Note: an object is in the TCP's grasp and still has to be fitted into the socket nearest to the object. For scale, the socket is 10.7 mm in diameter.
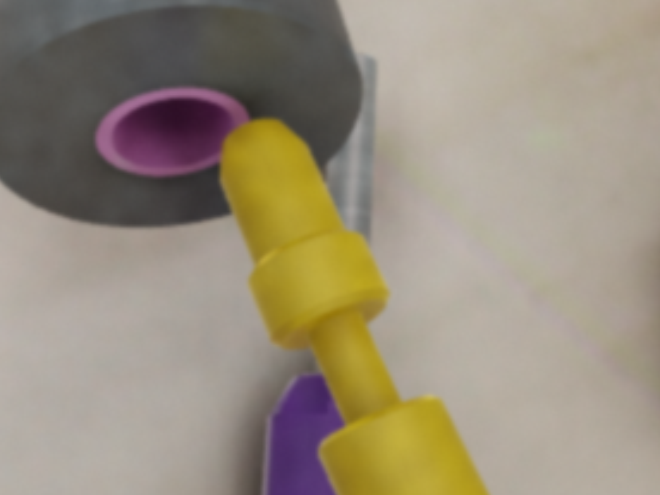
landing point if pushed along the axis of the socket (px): (246, 108)
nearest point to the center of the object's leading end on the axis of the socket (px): (177, 161)
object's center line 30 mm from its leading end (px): (403, 476)

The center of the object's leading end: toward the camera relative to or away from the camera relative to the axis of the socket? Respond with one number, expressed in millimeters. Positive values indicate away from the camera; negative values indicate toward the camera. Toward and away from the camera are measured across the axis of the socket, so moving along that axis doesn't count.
-2.0

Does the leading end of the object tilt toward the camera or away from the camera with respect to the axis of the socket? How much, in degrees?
toward, 4.2°

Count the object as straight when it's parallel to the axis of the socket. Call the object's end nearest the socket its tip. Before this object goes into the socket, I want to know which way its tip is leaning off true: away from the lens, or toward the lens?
Toward the lens
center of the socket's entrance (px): (173, 134)
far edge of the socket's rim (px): (181, 166)
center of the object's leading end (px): (251, 135)
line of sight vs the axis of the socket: 56.5°

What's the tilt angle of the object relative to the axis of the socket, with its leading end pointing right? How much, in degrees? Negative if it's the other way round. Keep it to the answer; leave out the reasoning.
-9.1

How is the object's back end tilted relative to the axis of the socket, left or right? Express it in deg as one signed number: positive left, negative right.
-9.1
